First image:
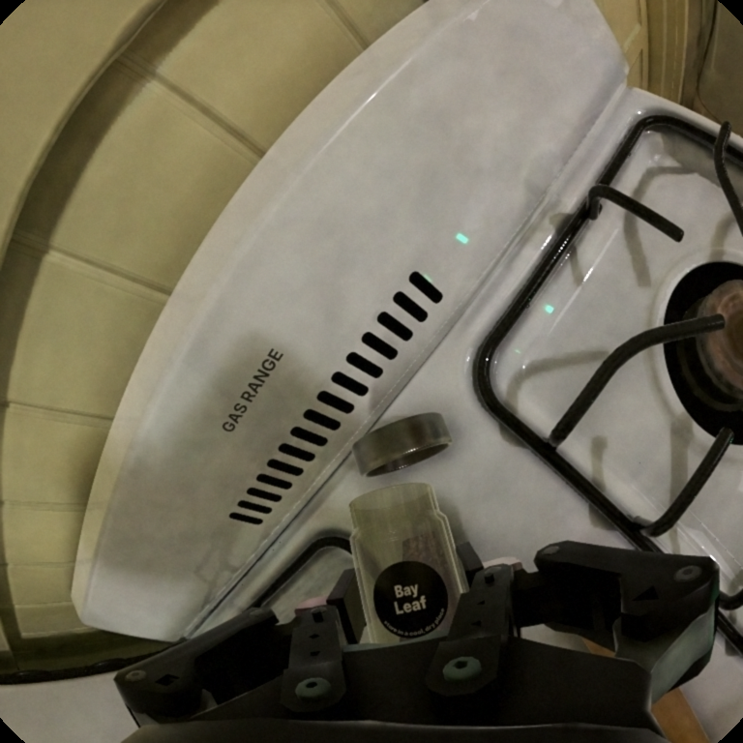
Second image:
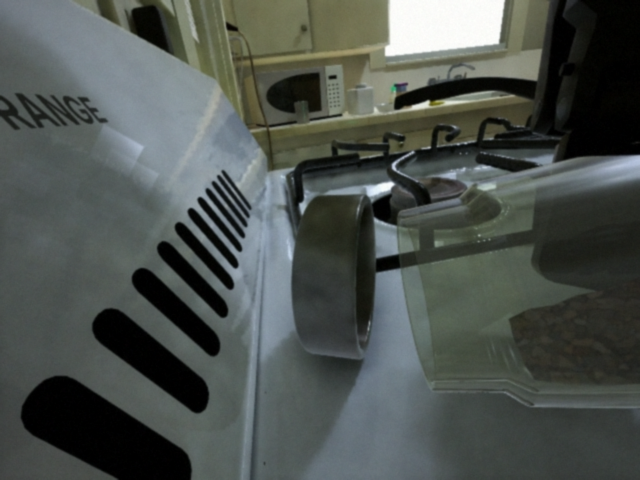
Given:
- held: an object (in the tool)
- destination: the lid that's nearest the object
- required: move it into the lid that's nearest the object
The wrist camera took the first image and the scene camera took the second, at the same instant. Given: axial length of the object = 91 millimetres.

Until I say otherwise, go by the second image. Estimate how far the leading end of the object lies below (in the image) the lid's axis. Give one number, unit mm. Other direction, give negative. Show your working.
Leading end at (417, 295), lid at (367, 274)
Gap along the axis ≈ 12.5 mm
Pushed straight in, it lands at (360, 291)
Its miss has a component of 17.4 px down in the image
Scale that way ≈ 3.99 px/mm
Offset = 17.4 / 3.99 = 4.4 mm
=> 4.4
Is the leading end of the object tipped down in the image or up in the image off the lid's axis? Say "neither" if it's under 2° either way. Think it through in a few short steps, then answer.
Leading end at (417, 295)
30 mm back along its center line: (586, 274)
If it were straight, that would be at (581, 305)
The difference has a component of 31.2 px up in the image
At about 5.42 px/mm, that's 31.2 / 5.42 = 5.8 mm
Its rear end leans asin(5.8 / 30) = 11° that way, so its leading end points down in the image
=> Down
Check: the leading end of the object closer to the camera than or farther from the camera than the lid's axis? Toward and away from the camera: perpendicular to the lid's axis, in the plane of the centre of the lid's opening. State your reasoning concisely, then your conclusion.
The second image: leading end at (417, 295), lid at (367, 274)
The first image: leading end at (390, 497), lid at (407, 461)
Let g be the gap along the axis, d the offset away from the second image's camera, and s the offset downward in the second image
s ≈ 4.4 mm
In the second image it looks 10.9 mm out along the axis: 0.99 g + 0.12 d = 10.9
In the first image it looks -12.6 mm across the axis (right is positive): 0.98 d - 0.19 s = -12.6
Solving: g = 12.5 mm, d = -12.0 mm
=> Closer
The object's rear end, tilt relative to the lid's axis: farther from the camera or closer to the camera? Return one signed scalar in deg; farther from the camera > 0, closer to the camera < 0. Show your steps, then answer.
If it were straight, the object would be seen about 92° from end-on
It's seen about 84° from end-on
Its rear end leans 92 - 84 = 8° closer to the camera, so its leading end points farther from the camera
=> -8
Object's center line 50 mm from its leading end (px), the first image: (417, 607)
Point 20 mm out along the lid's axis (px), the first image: (423, 503)
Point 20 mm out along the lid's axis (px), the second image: (446, 278)
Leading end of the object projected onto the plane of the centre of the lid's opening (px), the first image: (381, 471)
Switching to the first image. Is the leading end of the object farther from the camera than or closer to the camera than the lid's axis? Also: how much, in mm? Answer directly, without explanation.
Farther, 2.5 mm
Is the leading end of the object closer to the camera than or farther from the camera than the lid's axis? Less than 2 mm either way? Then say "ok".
Farther
